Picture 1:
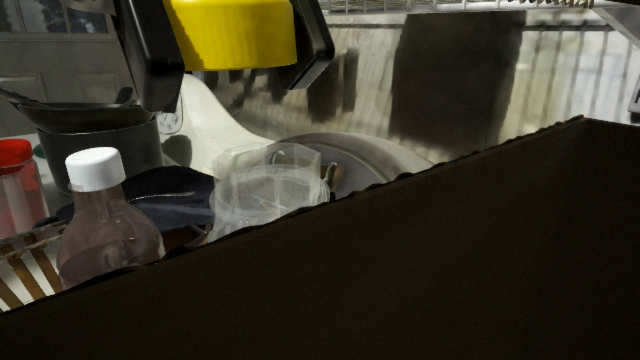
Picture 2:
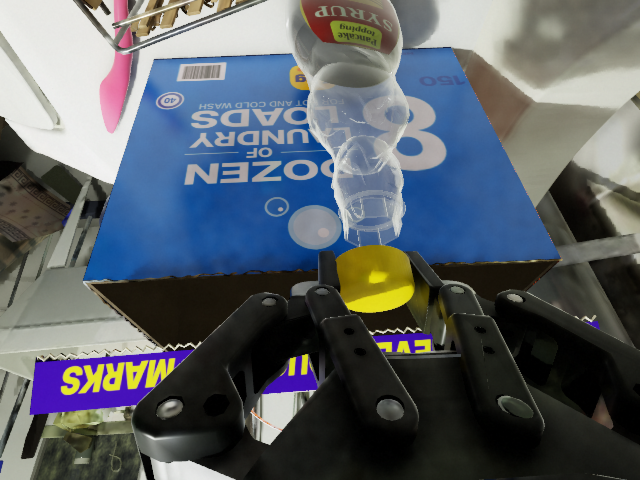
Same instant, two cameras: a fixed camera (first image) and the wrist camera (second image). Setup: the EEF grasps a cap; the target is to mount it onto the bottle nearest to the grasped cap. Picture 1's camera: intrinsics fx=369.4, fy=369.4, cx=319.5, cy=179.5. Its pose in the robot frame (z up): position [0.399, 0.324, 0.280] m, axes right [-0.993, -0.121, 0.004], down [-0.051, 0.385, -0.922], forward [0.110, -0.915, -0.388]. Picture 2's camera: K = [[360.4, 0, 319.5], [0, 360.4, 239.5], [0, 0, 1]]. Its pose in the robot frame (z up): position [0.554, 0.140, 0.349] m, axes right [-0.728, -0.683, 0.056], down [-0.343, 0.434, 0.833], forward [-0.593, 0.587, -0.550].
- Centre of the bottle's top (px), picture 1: (268, 156)
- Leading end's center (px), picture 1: (229, 66)
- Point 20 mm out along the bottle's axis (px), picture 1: (264, 84)
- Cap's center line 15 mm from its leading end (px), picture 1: (222, 3)
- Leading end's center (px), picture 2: (370, 266)
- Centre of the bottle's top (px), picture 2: (372, 232)
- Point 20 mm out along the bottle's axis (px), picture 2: (378, 266)
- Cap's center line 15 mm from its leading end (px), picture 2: (374, 295)
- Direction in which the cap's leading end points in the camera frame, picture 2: [-0.04, -0.80, 0.60]
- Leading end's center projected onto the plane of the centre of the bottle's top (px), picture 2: (363, 223)
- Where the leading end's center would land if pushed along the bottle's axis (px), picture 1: (237, 152)

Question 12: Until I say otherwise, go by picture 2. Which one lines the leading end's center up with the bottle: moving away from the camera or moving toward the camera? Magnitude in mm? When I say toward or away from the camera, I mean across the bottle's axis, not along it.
Away, 9.4 mm

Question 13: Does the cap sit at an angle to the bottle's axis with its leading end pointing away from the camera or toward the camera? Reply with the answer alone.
Away

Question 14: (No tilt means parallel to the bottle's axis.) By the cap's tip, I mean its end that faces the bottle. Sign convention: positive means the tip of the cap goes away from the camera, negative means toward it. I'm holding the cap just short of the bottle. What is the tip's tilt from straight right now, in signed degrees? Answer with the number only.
3
